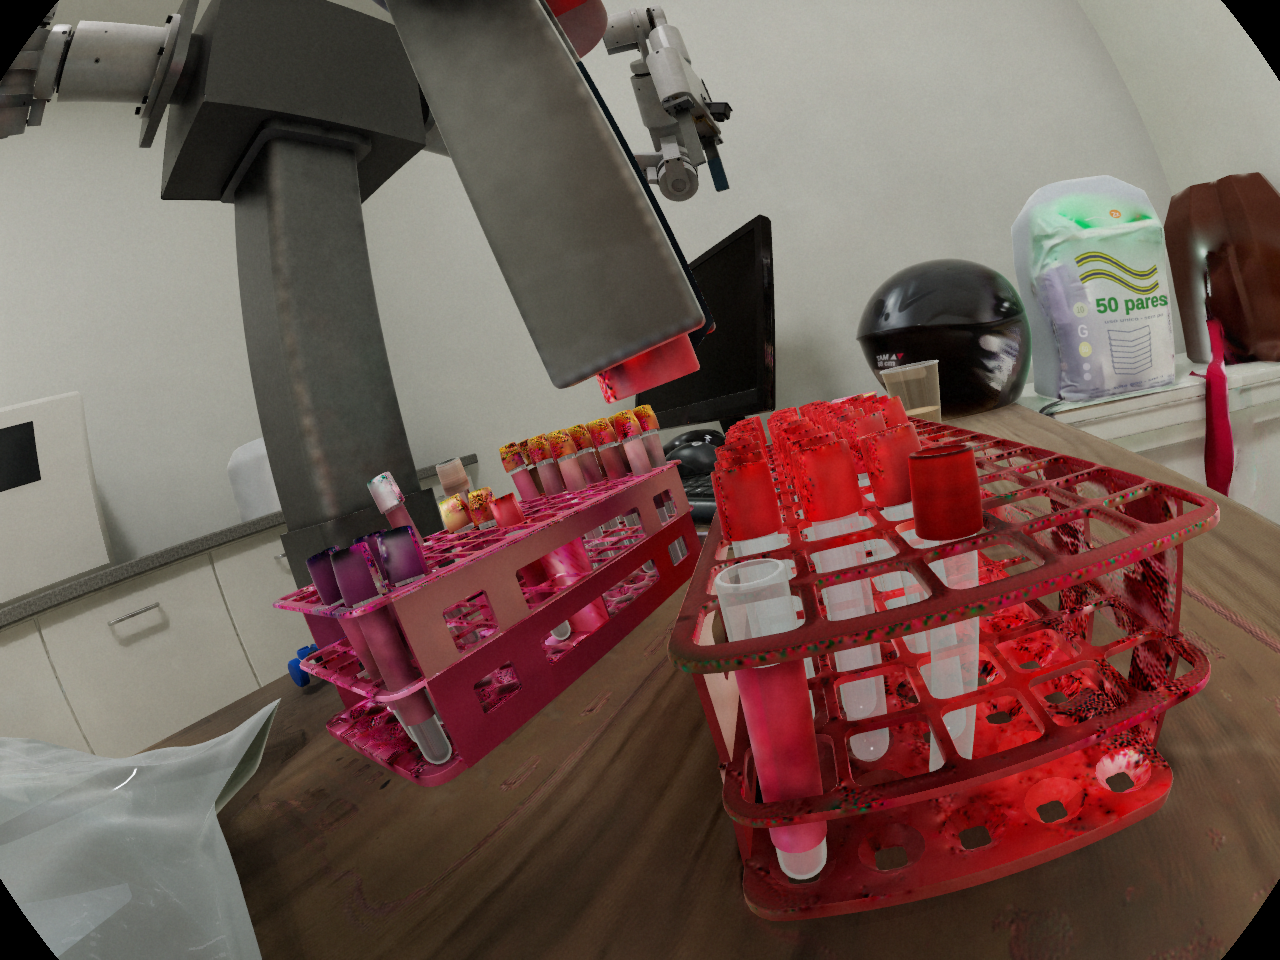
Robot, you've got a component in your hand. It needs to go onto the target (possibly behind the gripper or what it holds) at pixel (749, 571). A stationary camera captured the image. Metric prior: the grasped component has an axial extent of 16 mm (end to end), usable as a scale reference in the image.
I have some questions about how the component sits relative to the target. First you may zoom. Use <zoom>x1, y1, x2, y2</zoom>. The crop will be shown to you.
<zoom>530, 280, 910, 660</zoom>
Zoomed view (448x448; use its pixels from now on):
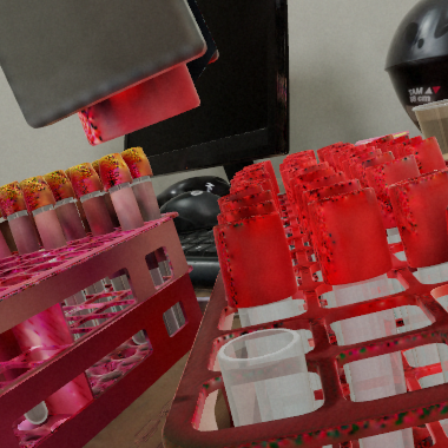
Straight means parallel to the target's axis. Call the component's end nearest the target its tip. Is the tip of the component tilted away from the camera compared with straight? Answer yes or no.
yes
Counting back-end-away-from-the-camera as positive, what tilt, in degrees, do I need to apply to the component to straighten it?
4 degrees
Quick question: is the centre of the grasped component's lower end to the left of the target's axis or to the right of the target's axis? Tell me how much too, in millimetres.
7.1 mm left
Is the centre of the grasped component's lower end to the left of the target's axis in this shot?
Yes
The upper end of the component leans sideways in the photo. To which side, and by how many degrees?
Left, 6°
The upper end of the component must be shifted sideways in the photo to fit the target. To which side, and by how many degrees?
Right, 6°
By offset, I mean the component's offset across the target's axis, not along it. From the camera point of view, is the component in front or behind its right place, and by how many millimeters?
In front, 1.9 mm
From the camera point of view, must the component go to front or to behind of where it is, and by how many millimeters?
To behind, 1.9 mm
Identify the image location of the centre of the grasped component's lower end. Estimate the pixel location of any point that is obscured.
(145, 125)
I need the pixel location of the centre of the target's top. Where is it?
(258, 343)
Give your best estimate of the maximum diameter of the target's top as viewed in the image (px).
86
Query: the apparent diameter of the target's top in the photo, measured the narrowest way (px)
29
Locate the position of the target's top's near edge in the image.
(264, 358)
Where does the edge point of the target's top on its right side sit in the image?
(300, 333)
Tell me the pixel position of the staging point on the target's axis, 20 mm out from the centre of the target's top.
(223, 196)
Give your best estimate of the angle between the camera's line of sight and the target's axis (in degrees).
70
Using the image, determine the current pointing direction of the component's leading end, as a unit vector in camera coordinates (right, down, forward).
[0.36, 0.92, 0.18]
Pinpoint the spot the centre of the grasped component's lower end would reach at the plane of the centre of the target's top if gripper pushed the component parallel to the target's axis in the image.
(206, 361)
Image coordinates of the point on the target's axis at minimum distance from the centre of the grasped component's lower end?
(201, 111)
